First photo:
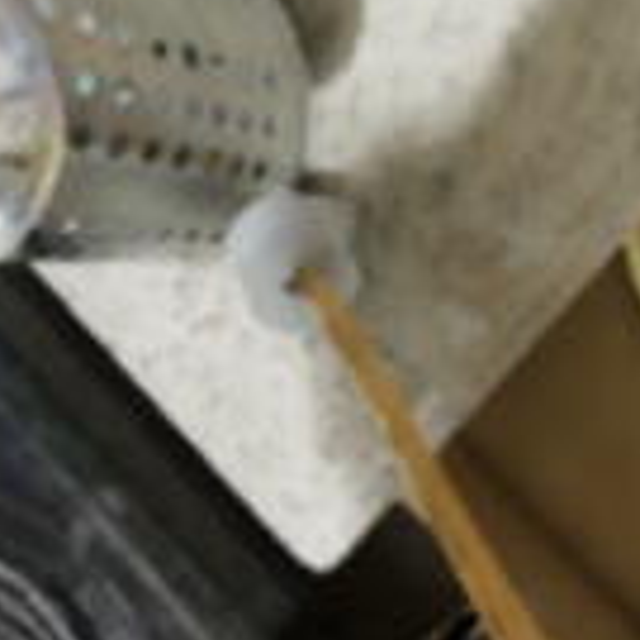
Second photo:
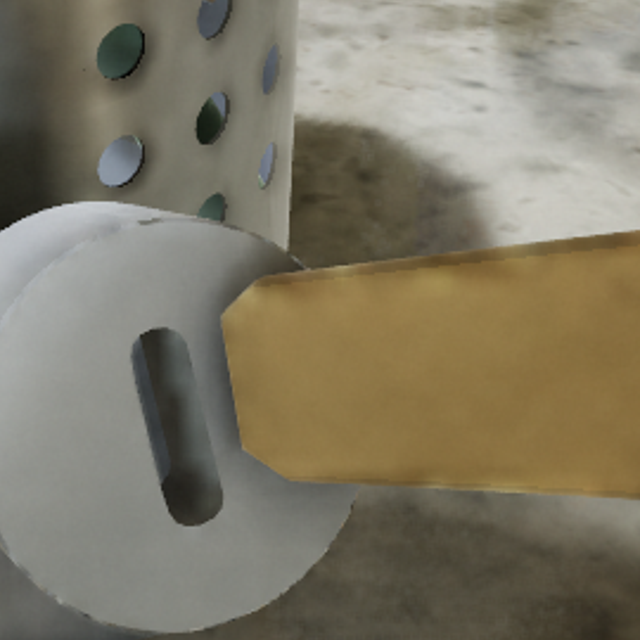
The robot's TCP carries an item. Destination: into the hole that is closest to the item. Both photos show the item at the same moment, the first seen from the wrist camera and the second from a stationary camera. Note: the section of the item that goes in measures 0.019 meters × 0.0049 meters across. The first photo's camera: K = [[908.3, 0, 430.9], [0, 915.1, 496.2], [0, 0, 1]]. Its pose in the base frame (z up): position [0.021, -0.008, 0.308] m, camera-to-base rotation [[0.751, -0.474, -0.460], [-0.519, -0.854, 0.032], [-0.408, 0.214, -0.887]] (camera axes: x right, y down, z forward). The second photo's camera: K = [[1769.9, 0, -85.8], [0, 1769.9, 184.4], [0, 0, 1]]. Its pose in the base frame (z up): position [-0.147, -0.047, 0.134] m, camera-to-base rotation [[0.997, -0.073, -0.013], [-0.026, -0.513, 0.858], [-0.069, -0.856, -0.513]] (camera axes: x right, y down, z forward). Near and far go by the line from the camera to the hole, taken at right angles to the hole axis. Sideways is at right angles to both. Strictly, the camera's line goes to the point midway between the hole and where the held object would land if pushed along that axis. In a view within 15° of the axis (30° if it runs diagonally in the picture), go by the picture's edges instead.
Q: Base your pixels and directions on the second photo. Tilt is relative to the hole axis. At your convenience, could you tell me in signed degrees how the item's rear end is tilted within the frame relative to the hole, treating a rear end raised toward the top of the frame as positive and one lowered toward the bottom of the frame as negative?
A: +11°
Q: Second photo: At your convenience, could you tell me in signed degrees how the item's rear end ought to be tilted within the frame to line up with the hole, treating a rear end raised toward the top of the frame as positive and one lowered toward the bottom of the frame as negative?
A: -11°
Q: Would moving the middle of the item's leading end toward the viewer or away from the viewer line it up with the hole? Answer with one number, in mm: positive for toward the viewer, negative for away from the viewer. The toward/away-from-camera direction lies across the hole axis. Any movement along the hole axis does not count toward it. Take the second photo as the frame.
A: 3.5
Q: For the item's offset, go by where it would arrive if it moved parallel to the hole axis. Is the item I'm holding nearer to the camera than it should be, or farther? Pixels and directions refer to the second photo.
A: It's farther than it should be.
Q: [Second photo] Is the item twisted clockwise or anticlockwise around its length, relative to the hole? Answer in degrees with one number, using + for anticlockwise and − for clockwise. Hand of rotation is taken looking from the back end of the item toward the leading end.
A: -8
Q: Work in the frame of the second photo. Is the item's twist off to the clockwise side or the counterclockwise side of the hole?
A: clockwise
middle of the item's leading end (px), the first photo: x=311, y=276
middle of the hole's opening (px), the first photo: x=306, y=290
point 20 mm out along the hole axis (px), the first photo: x=325, y=328
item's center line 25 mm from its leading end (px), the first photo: x=331, y=314
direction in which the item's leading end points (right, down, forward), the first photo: [-0.35, -0.66, 0.67]
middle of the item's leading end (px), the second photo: x=245, y=379
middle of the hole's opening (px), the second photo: x=176, y=427
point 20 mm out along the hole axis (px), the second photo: x=251, y=469
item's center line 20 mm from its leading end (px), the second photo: x=343, y=374
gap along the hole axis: 1.9 mm
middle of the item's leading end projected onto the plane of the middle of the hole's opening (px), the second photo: x=238, y=376
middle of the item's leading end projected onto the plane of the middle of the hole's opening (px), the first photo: x=309, y=272
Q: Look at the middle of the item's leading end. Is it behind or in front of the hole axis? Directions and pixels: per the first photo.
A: in front
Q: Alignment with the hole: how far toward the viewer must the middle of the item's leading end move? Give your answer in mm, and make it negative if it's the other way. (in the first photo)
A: -6.8
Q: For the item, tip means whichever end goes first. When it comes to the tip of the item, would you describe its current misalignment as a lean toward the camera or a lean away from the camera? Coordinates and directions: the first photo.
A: Away
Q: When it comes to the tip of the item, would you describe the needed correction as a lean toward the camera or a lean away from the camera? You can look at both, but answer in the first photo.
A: Toward
